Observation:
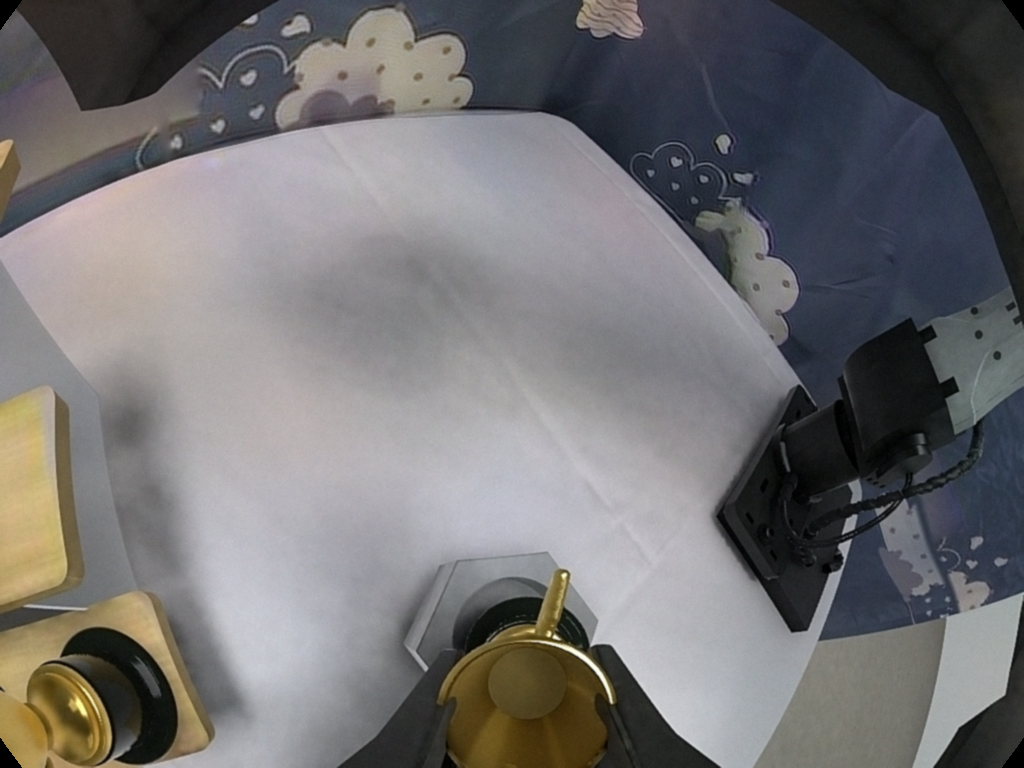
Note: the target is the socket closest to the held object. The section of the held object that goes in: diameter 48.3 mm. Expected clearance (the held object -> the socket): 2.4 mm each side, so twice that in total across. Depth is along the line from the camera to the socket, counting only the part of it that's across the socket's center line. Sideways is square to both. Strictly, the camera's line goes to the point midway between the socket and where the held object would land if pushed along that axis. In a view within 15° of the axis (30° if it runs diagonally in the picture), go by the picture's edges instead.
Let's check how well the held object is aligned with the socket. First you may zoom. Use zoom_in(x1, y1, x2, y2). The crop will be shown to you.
zoom_in(390, 258, 900, 768)
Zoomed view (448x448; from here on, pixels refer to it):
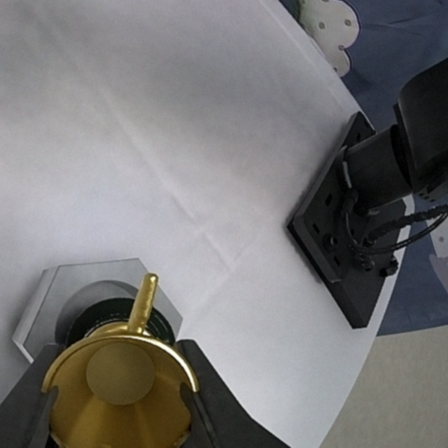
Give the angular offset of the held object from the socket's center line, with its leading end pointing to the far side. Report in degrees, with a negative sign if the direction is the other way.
23.9
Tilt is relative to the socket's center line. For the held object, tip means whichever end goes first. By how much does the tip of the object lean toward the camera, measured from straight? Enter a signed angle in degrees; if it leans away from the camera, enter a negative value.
-23.9°
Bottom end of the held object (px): (120, 349)
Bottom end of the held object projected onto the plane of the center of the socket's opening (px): (110, 346)
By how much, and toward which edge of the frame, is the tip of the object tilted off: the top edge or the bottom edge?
6.1° toward the top edge
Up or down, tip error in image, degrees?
Up 6.1°
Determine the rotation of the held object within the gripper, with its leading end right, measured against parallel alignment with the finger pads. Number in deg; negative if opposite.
0.7
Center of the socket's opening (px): (110, 334)
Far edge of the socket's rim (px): (159, 343)
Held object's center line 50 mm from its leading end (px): (120, 368)
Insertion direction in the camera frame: [-0.38, 0.45, 0.80]
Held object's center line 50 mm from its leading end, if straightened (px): (185, 361)
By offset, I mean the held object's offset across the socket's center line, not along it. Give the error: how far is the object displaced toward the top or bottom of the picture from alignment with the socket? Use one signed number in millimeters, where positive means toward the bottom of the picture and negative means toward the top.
+6.0 mm
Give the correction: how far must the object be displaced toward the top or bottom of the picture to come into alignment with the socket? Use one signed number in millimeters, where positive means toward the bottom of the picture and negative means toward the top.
-6.0 mm
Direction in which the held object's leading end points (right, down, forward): [0.04, 0.49, 0.87]
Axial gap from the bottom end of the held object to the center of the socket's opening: 11.5 mm
